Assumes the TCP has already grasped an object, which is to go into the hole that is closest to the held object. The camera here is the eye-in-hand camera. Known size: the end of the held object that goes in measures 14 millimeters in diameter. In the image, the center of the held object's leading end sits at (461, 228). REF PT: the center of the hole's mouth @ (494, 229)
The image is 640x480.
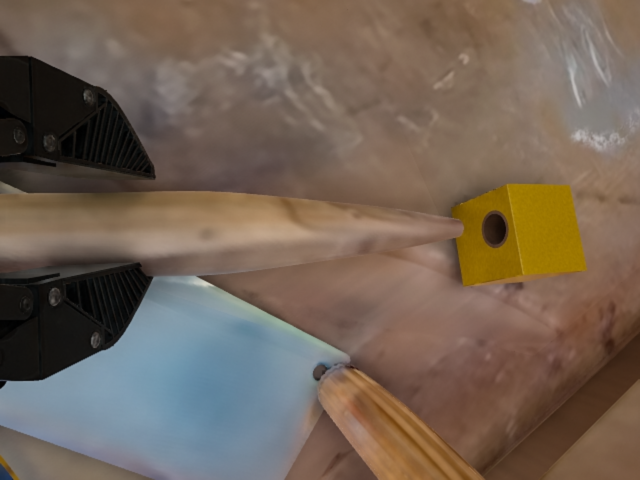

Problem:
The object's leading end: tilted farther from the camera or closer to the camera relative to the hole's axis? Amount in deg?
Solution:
1.2 degrees closer
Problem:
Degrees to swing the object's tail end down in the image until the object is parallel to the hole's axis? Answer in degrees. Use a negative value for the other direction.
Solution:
0.2
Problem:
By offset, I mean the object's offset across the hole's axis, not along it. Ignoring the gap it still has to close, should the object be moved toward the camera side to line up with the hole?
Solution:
No
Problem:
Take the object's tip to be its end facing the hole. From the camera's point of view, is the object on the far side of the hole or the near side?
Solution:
The near side
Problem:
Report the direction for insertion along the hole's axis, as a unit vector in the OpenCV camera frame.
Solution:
[0.92, -0.03, 0.40]
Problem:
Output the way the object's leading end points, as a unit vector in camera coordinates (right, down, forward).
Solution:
[0.93, -0.02, 0.38]
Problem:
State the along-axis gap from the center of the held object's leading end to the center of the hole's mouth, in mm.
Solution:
27.2
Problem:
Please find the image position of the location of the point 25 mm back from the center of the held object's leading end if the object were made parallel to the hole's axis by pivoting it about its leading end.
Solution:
(417, 229)
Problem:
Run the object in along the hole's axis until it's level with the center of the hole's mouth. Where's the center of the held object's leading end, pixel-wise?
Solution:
(504, 227)
